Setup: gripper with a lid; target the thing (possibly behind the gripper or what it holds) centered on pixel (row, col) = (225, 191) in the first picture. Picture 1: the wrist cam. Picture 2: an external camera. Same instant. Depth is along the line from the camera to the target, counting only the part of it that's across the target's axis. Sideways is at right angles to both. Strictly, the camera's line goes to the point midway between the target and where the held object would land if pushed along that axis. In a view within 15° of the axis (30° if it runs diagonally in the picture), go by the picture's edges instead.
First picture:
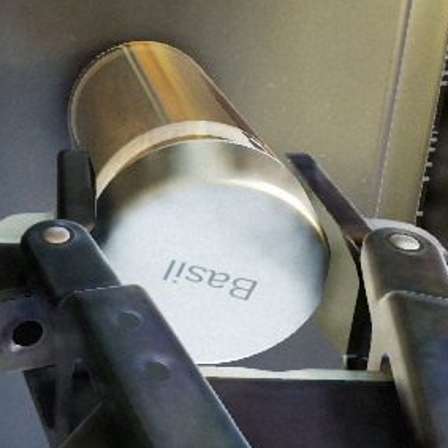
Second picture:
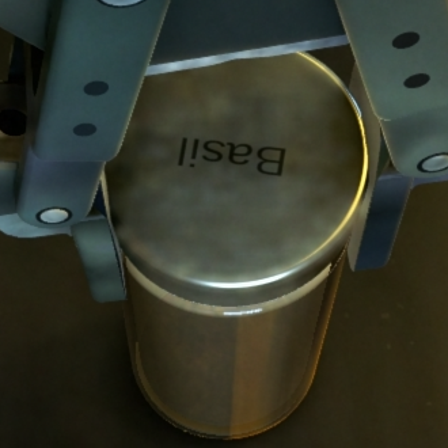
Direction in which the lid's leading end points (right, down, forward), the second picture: [0.20, 0.20, 0.96]
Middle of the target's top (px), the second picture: (229, 200)
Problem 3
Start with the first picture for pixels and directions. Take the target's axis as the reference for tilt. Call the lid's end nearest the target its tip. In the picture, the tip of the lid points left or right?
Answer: right
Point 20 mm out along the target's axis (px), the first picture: (215, 276)
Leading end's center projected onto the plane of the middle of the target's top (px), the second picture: (230, 199)
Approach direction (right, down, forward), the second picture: [0.17, 0.37, 0.91]
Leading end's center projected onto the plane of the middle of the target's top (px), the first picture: (193, 223)
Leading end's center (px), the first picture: (197, 233)
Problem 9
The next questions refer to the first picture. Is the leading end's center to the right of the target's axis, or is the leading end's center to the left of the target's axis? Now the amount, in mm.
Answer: 0 mm
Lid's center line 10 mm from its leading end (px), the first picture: (206, 266)
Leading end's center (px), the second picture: (230, 187)
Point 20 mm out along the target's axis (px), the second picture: (231, 138)
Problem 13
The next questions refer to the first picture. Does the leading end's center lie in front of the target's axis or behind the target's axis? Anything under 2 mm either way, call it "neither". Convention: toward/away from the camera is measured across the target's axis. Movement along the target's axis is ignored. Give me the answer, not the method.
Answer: neither
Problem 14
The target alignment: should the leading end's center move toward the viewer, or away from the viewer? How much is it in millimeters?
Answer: 0 mm
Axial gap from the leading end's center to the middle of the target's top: 4 mm
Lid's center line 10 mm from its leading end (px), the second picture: (231, 165)
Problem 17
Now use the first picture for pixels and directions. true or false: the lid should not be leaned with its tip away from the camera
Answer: false
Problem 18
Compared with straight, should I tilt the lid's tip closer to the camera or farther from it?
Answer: Farther from the camera.
